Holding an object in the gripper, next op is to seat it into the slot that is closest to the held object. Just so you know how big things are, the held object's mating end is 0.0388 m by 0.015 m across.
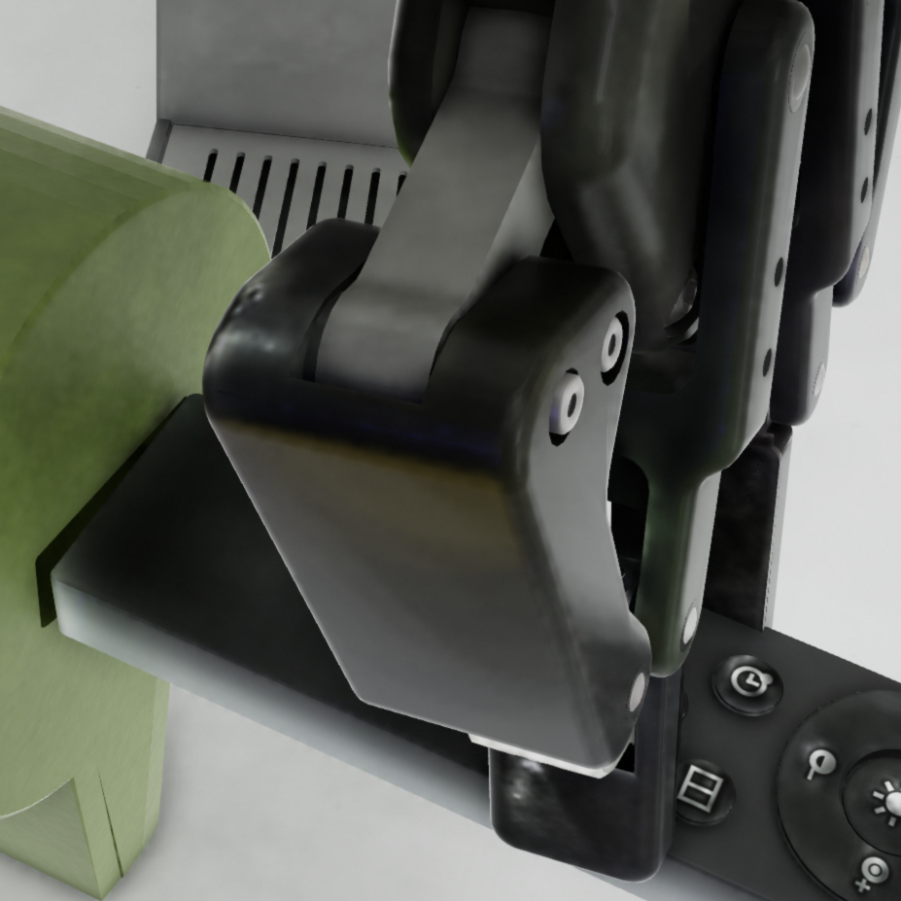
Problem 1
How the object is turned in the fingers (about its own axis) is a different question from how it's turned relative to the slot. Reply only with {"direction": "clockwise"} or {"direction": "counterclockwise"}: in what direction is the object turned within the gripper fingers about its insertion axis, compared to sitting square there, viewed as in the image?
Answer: {"direction": "counterclockwise"}
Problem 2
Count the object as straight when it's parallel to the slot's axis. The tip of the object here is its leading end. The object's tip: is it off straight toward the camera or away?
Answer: Toward, by 2.0°.
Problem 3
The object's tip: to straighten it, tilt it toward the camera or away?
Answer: Away, by 2.0°.
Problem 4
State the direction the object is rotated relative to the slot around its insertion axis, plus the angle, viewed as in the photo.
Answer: counterclockwise, 7.0°
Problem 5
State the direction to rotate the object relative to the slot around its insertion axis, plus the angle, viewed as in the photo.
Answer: clockwise, 7.0°
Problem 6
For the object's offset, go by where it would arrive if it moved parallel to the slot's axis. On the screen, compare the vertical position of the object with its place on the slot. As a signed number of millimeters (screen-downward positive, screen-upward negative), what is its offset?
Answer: -0.7 mm
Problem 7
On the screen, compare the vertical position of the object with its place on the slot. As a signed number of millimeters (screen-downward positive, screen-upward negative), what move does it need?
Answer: +0.7 mm
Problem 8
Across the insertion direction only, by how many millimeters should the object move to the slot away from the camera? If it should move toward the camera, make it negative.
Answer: +1.7 mm
